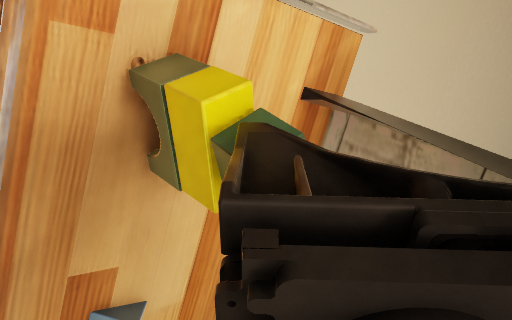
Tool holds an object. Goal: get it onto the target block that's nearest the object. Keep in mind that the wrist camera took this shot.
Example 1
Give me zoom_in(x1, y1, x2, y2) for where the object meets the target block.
zoom_in(160, 0, 390, 230)
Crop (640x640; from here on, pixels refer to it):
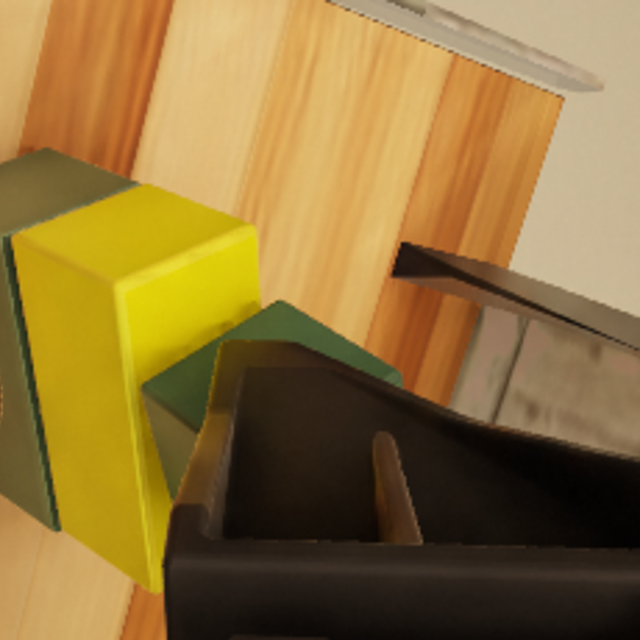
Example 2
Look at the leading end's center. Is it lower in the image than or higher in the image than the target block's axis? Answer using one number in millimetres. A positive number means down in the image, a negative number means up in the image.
-3.4
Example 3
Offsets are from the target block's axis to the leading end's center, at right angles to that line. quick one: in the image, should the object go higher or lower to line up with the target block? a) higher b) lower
b
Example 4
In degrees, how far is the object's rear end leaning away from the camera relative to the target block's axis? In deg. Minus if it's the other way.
-1
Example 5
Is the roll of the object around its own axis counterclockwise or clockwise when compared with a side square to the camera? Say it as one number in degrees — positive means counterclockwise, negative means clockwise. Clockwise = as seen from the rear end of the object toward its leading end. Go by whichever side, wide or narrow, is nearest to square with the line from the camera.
-30
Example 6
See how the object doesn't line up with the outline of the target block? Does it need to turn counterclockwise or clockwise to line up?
clockwise
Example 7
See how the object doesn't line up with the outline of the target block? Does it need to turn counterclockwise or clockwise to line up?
clockwise
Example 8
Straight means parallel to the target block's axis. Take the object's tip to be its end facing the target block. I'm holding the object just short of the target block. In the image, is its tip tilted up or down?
Up
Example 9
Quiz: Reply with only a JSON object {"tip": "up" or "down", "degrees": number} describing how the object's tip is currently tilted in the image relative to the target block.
{"tip": "up", "degrees": 6}
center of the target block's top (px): [206, 419]
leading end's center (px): [225, 406]
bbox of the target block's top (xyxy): [116, 223, 277, 600]
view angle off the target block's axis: 49°
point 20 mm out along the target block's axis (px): [290, 466]
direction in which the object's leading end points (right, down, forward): [-0.63, -0.46, 0.63]
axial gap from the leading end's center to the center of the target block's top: 2.0 mm
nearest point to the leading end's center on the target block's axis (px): [214, 423]
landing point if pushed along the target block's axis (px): [216, 402]
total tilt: 6°
